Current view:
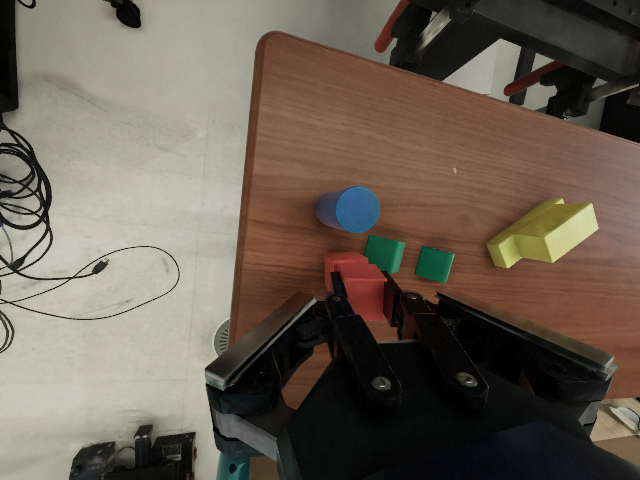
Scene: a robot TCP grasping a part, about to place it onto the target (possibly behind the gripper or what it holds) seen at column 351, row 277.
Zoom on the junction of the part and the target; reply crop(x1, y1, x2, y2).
crop(300, 240, 400, 340)
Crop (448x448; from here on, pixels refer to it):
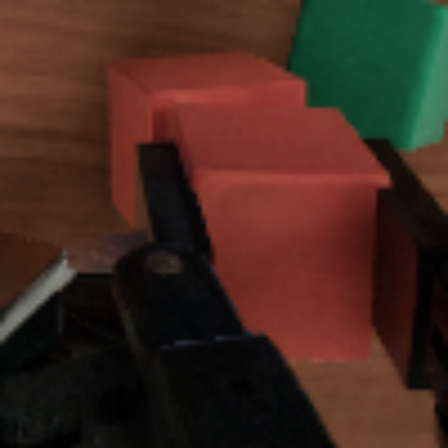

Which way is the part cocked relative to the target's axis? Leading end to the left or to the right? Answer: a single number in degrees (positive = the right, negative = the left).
11.2

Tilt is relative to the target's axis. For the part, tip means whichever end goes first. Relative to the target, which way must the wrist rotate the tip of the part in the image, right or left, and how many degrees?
Left, 11.2 degrees

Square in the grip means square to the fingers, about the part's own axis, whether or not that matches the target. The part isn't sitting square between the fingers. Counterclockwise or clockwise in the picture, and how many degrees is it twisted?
Clockwise, 3.5°

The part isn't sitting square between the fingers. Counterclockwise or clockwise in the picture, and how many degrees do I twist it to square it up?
Counterclockwise, 3.5°

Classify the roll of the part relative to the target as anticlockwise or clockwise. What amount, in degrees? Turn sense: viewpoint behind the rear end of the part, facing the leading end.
clockwise, 3.7°

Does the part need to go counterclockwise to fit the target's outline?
Yes

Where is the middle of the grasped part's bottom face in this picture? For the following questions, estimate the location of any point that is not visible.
(246, 186)

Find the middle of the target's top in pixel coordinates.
(230, 168)

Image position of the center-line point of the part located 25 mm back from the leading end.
(276, 254)

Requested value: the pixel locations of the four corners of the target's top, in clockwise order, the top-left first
(148, 92), (308, 79), (308, 240), (152, 258)

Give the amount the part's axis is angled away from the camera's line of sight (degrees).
25.1°

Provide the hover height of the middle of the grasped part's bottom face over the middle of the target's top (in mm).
6 mm

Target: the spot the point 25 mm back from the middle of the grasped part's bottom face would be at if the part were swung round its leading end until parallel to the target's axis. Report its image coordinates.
(308, 238)
